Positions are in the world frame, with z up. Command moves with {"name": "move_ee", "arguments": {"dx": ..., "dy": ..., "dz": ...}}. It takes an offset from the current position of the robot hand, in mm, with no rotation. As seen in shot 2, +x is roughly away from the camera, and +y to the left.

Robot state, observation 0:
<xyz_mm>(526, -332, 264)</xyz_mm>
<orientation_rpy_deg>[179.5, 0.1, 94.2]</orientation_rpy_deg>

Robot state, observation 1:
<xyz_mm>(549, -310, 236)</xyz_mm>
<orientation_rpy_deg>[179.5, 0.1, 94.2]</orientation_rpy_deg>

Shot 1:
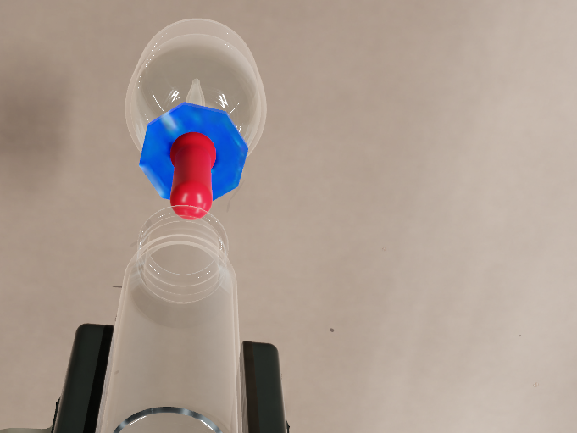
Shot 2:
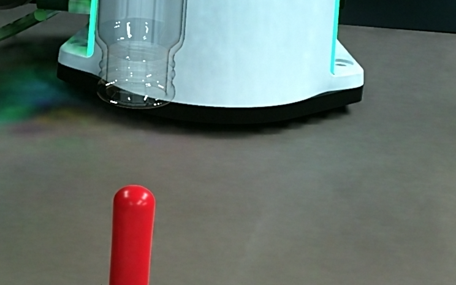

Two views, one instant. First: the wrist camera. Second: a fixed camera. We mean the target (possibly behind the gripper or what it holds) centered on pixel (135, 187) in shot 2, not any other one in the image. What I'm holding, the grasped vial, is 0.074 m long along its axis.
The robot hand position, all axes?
(549, -310, 236)
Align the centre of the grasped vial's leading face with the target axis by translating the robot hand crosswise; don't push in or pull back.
{"name": "move_ee", "arguments": {"dx": -3, "dy": -2, "dz": 0}}
